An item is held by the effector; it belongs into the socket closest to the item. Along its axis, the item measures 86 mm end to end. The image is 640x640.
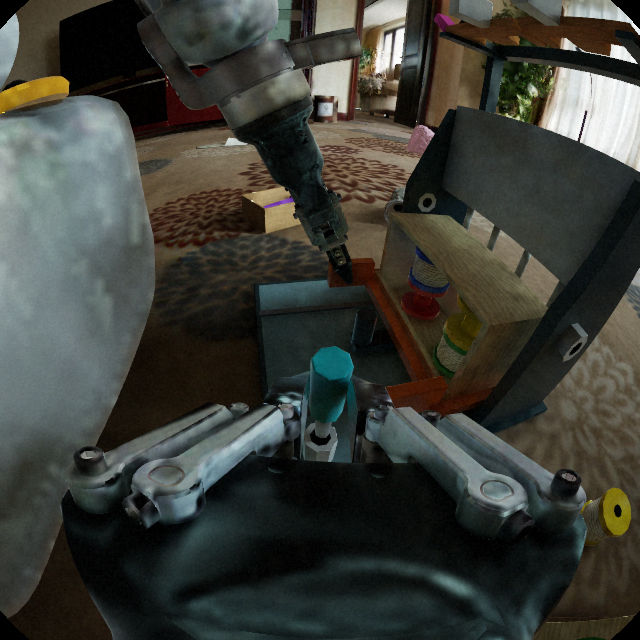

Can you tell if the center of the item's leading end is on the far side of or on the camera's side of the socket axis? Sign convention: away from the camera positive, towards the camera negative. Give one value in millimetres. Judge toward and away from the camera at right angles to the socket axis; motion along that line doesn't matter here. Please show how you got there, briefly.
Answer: Leading end at (321,434), socket at (320,436)
Gap along the axis ≈ 2.0 mm
Pushed straight in, it lands at (321,435)
Its miss has a component of 0.6 px away from the camera
Scale that way ≈ 1.33 px/mm
Offset = 0.6 / 1.33 = 0.5 mm
Answer: 0.5

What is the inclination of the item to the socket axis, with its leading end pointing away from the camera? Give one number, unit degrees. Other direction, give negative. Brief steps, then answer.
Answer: If it were straight, the item would be seen about 26° from end-on
It's seen about 21° from end-on
Its upper end leans 26 - 21 = 5° towards the camera, so its leading end points away from the camera
Answer: 5

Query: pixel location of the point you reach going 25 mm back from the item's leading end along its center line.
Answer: (323,420)

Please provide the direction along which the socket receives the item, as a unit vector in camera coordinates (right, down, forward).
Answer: [-0.05, 0.74, 0.68]

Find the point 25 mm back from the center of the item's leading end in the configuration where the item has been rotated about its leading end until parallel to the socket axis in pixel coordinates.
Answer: (324,416)

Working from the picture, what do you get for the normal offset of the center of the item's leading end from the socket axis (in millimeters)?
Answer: 0.8
